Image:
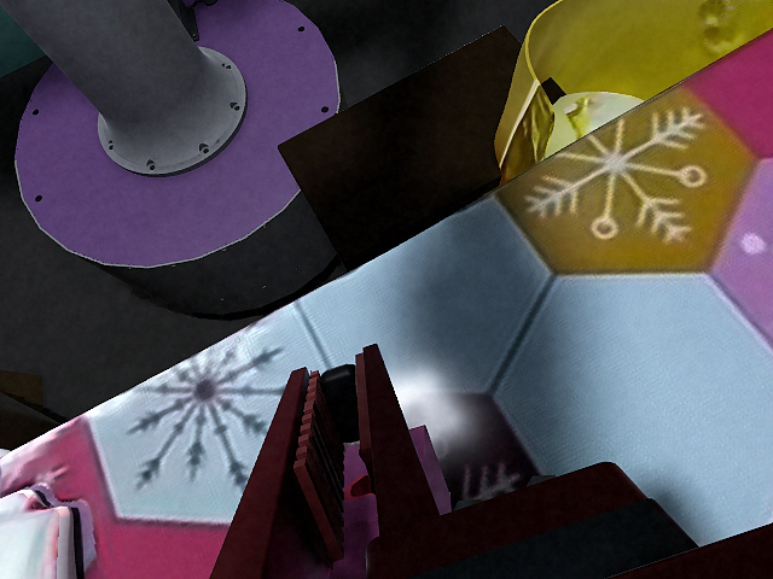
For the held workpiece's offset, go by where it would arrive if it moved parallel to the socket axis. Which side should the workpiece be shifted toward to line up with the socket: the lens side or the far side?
the far side

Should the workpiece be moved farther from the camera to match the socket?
Yes

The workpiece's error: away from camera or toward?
Toward the camera.

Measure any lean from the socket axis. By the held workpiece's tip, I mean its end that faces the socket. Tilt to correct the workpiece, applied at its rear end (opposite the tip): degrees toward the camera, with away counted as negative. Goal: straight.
-7°

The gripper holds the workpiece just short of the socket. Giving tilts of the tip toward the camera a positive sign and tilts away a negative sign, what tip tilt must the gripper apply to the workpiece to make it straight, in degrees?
+7°

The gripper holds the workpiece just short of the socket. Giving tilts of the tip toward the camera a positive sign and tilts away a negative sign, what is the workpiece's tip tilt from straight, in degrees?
-7°
